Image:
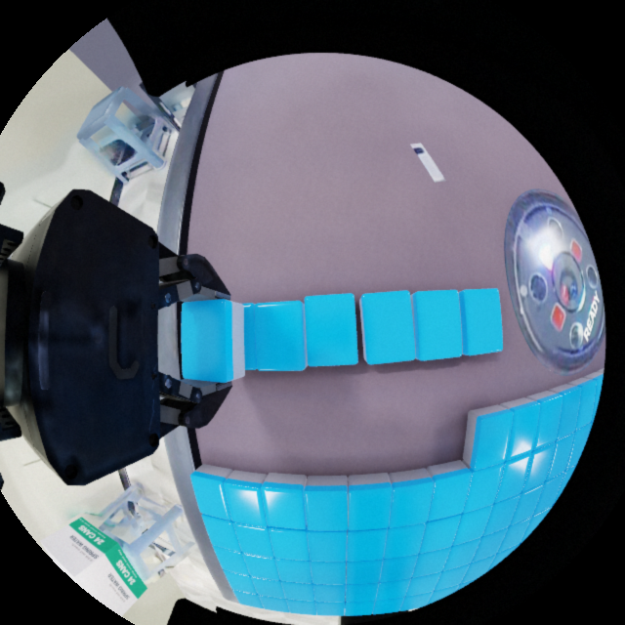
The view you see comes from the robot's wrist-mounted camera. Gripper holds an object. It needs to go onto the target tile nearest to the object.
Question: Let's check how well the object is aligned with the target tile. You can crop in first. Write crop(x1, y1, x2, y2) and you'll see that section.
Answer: crop(170, 270, 320, 420)
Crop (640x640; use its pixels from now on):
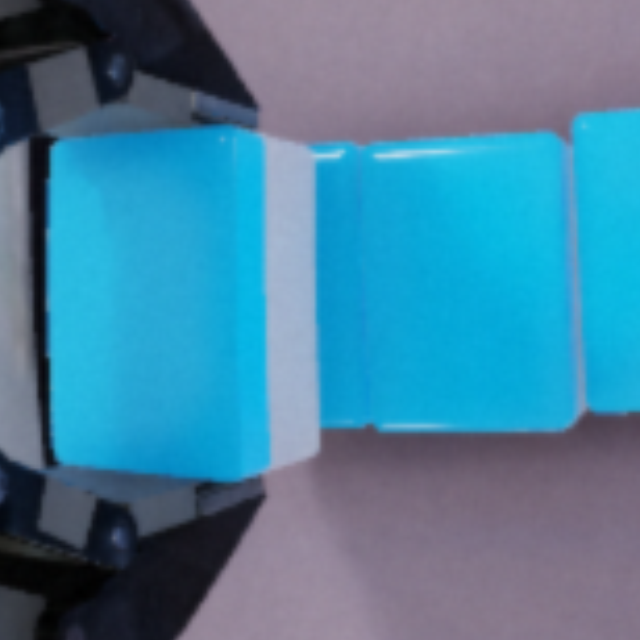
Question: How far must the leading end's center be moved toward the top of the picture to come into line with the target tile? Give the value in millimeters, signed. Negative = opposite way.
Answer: 2
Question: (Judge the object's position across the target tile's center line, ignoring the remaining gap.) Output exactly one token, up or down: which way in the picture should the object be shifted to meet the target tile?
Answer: up
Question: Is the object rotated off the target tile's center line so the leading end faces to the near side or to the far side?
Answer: Near side
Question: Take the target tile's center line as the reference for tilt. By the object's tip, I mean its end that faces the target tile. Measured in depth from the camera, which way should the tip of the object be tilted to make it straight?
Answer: Away from the camera
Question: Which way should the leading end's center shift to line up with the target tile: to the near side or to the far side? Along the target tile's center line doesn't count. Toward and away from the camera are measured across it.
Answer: Near side
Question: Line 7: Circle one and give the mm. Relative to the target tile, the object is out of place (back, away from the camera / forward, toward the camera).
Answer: Back, away from the camera, 2 mm
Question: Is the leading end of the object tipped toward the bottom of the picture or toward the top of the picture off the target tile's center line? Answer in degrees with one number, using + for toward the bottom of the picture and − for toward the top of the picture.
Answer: 1
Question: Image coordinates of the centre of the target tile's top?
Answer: (266, 287)
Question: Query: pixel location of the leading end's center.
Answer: (225, 301)
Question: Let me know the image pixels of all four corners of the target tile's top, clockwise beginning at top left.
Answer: (178, 152), (356, 140), (365, 430), (186, 424)
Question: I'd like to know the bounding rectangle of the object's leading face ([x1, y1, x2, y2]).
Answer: [141, 145, 324, 456]
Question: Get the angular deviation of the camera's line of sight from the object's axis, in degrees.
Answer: 32 degrees
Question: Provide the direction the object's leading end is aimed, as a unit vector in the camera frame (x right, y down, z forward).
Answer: [0.19, 0.09, 0.98]
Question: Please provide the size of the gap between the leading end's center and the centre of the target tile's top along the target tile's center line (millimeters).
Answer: 13 mm
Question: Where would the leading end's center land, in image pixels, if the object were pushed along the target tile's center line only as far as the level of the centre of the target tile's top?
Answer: (257, 299)
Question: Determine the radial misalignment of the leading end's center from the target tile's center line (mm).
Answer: 3 mm
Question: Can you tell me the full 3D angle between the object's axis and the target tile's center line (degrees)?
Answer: 5 degrees
